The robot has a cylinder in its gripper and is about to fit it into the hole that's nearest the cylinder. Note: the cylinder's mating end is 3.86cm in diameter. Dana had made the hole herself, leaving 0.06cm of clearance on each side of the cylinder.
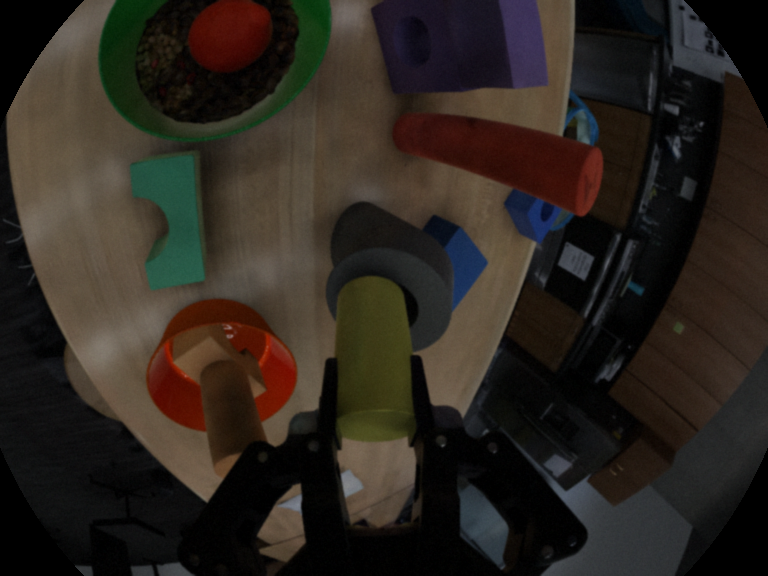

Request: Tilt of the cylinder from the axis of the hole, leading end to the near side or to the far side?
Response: near side
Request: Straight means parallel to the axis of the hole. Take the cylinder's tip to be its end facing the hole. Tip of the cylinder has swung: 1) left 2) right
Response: 1
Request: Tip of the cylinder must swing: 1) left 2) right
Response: 2
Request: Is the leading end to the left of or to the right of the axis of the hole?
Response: left
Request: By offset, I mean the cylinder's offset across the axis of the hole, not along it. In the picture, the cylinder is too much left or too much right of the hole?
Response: Too much left
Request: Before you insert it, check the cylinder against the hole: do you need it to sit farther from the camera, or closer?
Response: Farther
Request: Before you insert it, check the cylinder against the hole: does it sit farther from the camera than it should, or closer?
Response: Closer
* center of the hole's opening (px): [386, 307]
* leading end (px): [371, 301]
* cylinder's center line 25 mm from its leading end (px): [372, 336]
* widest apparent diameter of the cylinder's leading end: 67 px
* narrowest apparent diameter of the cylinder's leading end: 47 px
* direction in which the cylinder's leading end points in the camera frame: [-0.06, -0.68, 0.73]
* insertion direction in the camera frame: [0.23, -0.53, 0.82]
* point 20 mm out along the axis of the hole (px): [377, 329]
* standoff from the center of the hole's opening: 8 mm
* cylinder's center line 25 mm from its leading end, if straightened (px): [357, 329]
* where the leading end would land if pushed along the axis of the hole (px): [374, 293]
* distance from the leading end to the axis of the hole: 11 mm
